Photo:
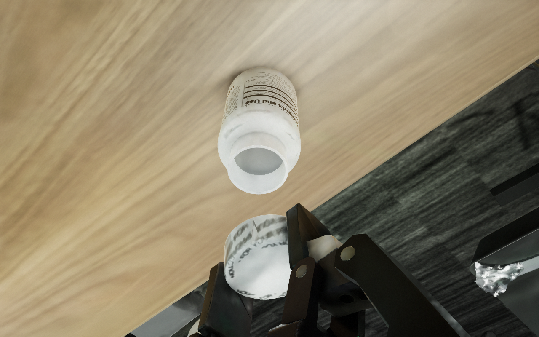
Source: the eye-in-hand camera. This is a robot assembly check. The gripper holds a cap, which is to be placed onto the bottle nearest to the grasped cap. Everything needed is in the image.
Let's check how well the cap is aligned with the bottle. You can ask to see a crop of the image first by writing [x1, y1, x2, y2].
[160, 117, 380, 337]
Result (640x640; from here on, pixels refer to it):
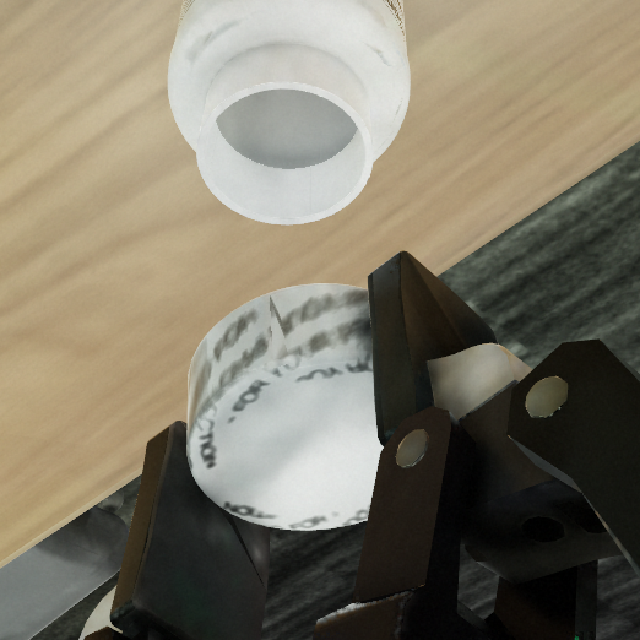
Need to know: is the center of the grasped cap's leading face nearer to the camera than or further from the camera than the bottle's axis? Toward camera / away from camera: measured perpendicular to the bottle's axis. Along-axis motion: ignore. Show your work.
Leading end at (312, 368), bottle at (285, 157)
Gap along the axis ≈ 36.0 mm
Pushed straight on, it lands at (315, 223)
Its miss has a component of 65.8 px further from the camera
Scale that way ≈ 4.4 px/mm
Offset = 65.8 / 4.4 = 15.0 mm
So: Further
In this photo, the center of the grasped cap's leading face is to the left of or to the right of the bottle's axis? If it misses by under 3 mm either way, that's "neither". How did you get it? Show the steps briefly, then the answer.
Leading end at (312, 368), bottle at (285, 157)
Gap along the axis ≈ 36.0 mm
Pushed straight on, it lands at (315, 223)
Its miss has a component of 32.4 px to the right
Scale that way ≈ 5.58 px/mm
Offset = 32.4 / 5.58 = 5.8 mm
So: Right
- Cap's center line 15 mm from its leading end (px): (322, 442)
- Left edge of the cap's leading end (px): (188, 374)
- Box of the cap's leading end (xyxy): [188, 277, 433, 449]
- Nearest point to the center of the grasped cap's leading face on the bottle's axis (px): (277, 298)
